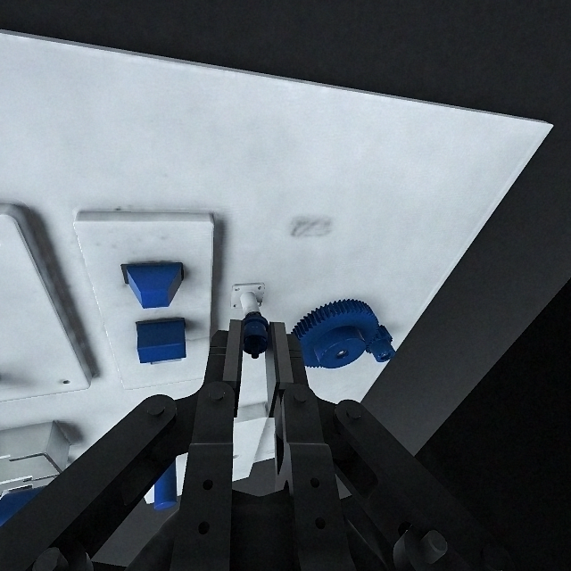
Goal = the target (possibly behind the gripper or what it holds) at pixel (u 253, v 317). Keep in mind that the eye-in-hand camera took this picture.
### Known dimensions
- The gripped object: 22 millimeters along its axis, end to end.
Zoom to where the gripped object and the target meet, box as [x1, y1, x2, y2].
[190, 300, 290, 400]
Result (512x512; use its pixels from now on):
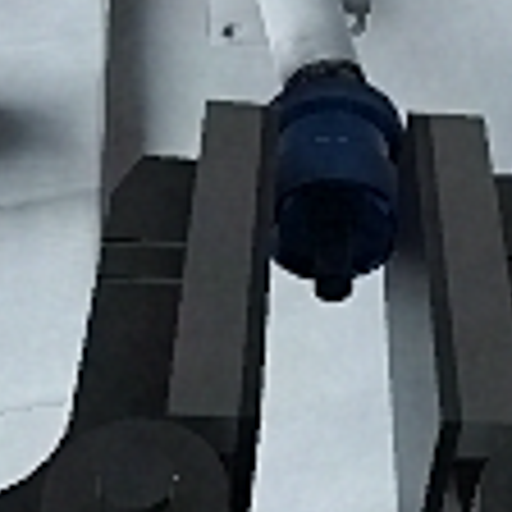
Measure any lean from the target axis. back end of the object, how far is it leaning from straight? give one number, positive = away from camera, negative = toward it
-12°
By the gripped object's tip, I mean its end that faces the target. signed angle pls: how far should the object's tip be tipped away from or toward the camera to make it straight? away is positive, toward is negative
-12°
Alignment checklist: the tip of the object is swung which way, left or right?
right
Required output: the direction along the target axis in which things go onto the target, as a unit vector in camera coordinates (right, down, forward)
[-0.28, -0.68, 0.68]
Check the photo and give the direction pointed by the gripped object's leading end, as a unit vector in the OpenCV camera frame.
[-0.10, -0.56, 0.83]
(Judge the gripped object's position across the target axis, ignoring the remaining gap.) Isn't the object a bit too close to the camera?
No
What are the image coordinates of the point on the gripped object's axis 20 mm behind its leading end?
[333, 275]
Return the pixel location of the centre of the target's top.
[325, 91]
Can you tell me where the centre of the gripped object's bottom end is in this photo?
[330, 129]
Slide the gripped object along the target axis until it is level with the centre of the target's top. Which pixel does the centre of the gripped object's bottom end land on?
[325, 113]
